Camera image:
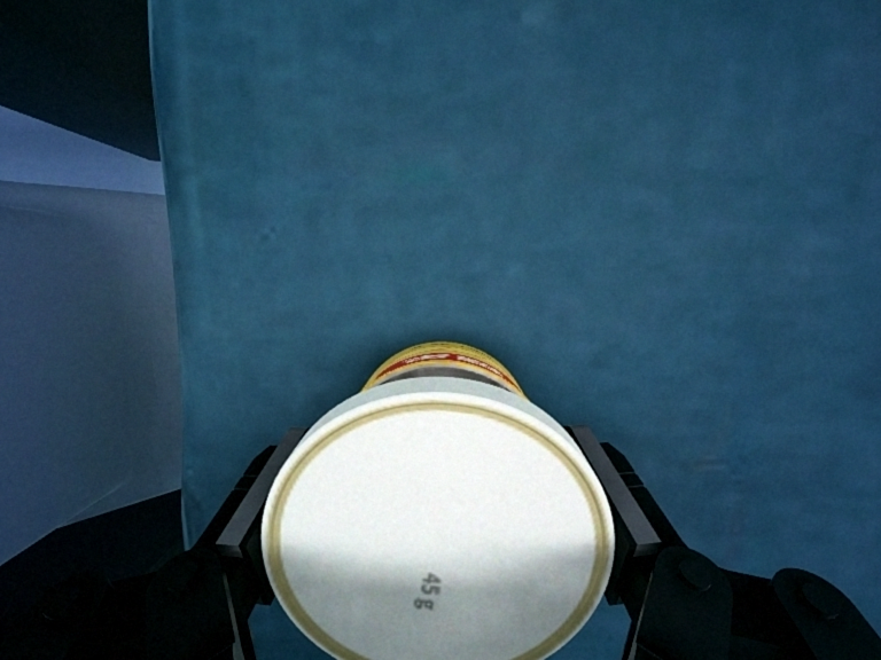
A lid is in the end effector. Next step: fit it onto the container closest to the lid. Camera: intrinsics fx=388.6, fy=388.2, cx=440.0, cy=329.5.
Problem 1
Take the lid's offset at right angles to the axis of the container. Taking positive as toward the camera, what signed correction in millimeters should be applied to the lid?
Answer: -3.4 mm

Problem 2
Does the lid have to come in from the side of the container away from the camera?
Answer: No

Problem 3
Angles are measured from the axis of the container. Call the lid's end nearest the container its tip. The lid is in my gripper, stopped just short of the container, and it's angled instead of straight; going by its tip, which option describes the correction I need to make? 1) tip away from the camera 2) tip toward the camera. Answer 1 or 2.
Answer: 1

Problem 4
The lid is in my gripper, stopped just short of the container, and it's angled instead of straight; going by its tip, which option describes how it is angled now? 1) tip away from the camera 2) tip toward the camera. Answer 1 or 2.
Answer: 2

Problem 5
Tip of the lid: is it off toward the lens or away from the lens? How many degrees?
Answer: Toward the lens, 5.2°
